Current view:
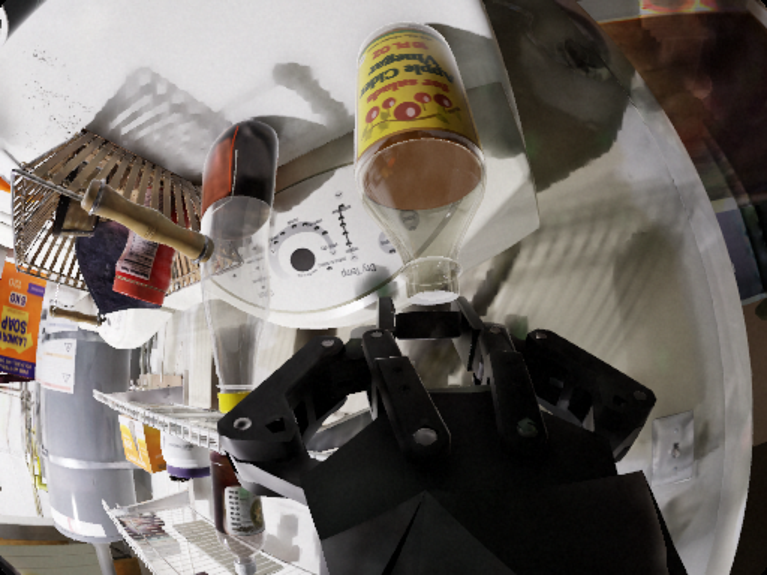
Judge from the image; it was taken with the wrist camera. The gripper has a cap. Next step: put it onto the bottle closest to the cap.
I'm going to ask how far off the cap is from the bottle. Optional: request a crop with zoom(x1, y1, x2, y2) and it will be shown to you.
zoom(350, 240, 500, 390)
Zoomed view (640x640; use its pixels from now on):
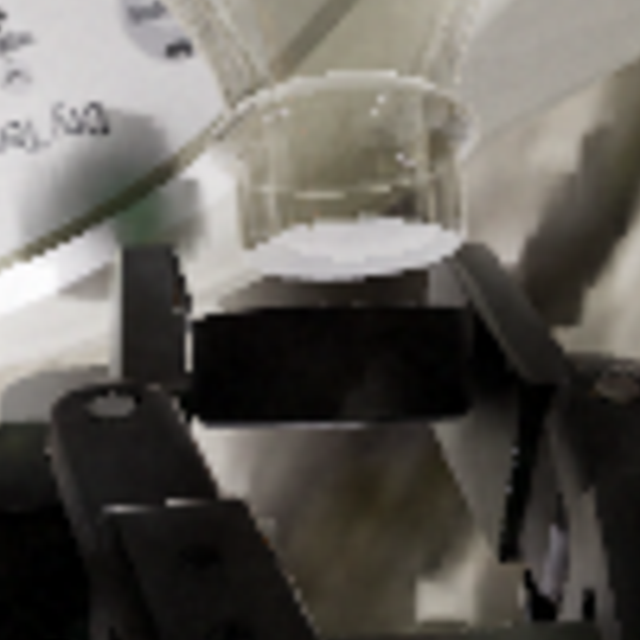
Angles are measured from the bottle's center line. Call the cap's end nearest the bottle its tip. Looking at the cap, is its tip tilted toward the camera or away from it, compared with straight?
toward
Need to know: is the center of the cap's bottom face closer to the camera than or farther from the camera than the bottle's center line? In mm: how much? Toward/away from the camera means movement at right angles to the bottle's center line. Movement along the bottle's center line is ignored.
Can't tell exactly from this view: somewhere between 2 mm farther and 14 mm farther. A closer look or another angle would help.
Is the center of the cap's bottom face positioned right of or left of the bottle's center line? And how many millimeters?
Left, 3 mm
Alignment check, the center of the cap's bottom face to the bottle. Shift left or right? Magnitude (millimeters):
Right, 3 mm
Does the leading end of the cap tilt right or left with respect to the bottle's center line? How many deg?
Right, 3 degrees
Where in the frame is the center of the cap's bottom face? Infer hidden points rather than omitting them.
(329, 316)
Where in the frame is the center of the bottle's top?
(353, 252)
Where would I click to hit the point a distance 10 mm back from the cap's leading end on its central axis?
(331, 409)
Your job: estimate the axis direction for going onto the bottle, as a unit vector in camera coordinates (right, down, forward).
[-0.04, -0.95, 0.30]
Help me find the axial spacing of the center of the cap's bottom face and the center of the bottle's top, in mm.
6 mm
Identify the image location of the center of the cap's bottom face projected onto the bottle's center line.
(357, 305)
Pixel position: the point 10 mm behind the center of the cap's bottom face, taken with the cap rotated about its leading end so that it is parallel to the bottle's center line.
(335, 408)
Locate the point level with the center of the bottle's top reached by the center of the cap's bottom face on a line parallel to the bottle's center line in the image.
(325, 265)
